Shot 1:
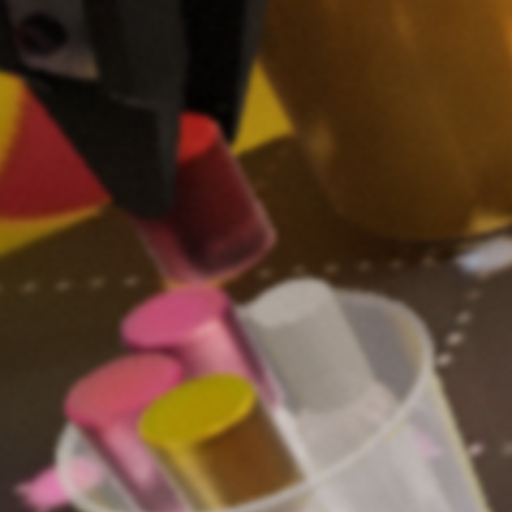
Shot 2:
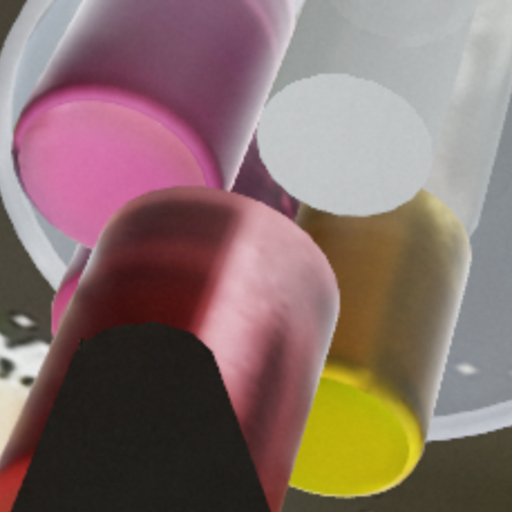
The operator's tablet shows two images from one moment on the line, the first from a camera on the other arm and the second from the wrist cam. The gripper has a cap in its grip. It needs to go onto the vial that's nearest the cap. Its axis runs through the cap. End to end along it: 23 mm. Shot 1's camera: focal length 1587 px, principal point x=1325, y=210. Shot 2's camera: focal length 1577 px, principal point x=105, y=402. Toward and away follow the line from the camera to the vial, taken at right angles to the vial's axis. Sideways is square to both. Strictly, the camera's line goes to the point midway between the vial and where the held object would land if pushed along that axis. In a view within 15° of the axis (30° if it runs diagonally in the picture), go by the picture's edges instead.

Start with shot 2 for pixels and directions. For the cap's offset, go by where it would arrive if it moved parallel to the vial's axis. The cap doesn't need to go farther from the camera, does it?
No, it doesn't.
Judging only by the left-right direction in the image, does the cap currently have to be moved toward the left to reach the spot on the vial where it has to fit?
No
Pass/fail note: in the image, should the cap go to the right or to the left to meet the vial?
To the right
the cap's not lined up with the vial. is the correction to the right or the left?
to the right
